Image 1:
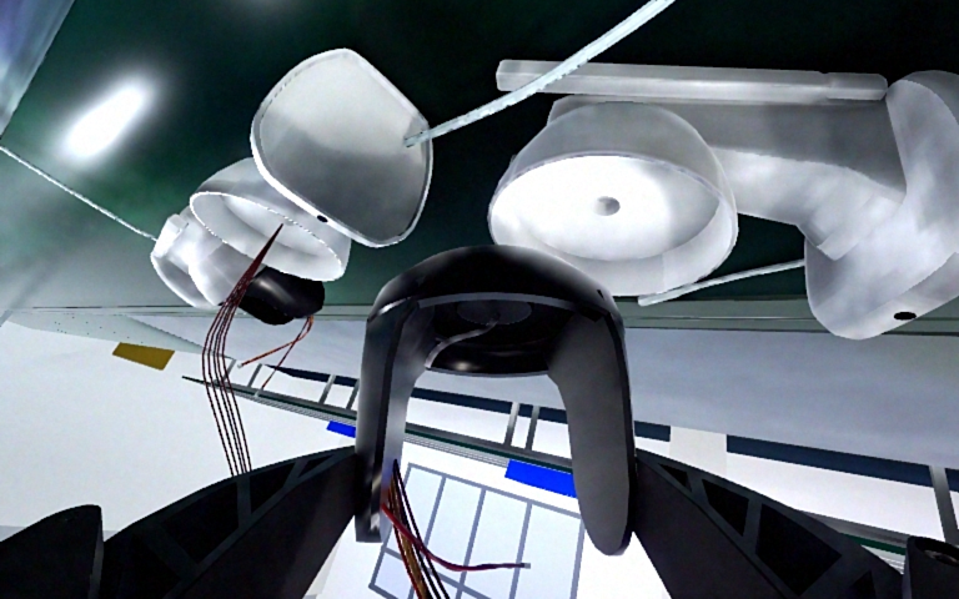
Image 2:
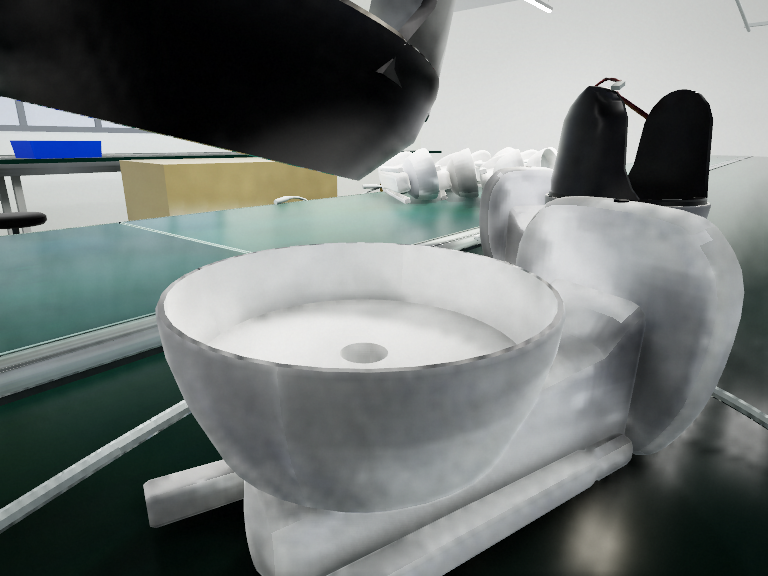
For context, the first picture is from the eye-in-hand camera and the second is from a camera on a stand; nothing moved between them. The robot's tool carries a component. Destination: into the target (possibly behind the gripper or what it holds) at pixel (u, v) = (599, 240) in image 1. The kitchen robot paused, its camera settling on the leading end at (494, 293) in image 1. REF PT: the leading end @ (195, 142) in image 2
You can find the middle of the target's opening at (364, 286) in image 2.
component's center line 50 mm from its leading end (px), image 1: (492, 436)
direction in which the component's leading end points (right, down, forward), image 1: [0.02, -0.90, 0.43]
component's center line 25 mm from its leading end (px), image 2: (215, 2)
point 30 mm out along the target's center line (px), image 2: (363, 155)
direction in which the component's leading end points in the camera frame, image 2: [-0.22, 0.95, 0.20]
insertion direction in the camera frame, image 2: [0.00, 0.96, 0.29]
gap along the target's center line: 33 mm
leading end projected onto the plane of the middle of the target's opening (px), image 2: (212, 303)
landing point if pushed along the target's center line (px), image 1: (513, 223)
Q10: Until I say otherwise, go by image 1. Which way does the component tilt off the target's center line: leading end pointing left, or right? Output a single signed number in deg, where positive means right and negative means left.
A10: -14
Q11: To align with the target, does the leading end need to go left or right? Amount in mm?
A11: right, 34 mm
